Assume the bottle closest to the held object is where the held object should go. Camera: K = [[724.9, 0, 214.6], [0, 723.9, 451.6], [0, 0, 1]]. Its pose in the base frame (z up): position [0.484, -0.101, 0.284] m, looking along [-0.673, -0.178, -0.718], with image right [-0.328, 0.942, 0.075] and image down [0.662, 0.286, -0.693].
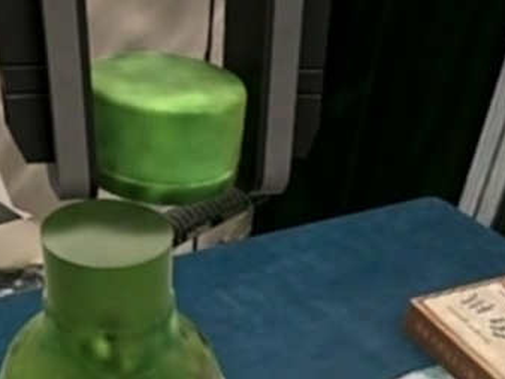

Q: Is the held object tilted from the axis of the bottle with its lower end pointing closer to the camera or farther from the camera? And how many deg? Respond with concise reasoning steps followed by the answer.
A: If it were straight, the held object would be seen about 65° from end-on
It's seen about 66° from end-on
Its upper end leans 66 - 65 = 1° farther from the camera, so its lower end points closer to the camera
So: closer, 1°
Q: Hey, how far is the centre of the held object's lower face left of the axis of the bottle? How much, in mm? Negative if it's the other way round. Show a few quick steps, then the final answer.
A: Lower end at (160,169), bottle at (107,230)
Gap along the axis ≈ 7.5 mm
Pushed straight on, it lands at (159,205)
Its miss has a component of 52.1 px right
Scale that way ≈ 5.12 px/mm
Offset = 52.1 / 5.12 = 10.2 mm
So: -10.2
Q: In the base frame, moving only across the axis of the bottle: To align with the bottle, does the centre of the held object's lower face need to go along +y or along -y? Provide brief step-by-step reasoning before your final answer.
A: Move right ≈ -10.2 mm, along [-0.40, 0.91, 0.00]
Move farther from the camera ≈ -10.3 mm, along [-0.91, -0.40, 0.00]
y: -10.2 × 0.91 + -10.3 × -0.4 = -5.2 mm
So: -y
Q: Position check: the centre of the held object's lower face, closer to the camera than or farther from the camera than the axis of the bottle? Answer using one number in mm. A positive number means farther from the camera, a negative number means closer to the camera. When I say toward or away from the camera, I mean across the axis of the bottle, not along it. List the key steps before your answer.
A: Lower end at (160,169), bottle at (107,230)
Gap along the axis ≈ 7.5 mm
Pushed straight on, it lands at (159,205)
Its miss has a component of 26.0 px farther from the camera
Scale that way ≈ 2.53 px/mm
Offset = 26.0 / 2.53 = 10.3 mm
So: 10.3
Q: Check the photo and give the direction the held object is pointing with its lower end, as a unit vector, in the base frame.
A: [0.03, -0.03, -1.00]
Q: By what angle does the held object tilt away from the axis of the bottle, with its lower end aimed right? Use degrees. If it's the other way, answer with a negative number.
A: -2
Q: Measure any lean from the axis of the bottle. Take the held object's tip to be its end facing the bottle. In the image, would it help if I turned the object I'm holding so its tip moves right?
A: Yes
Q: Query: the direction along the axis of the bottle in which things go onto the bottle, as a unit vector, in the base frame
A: [0.00, 0.00, -1.00]
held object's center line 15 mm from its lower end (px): (164,88)
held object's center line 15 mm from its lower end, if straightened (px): (161,88)
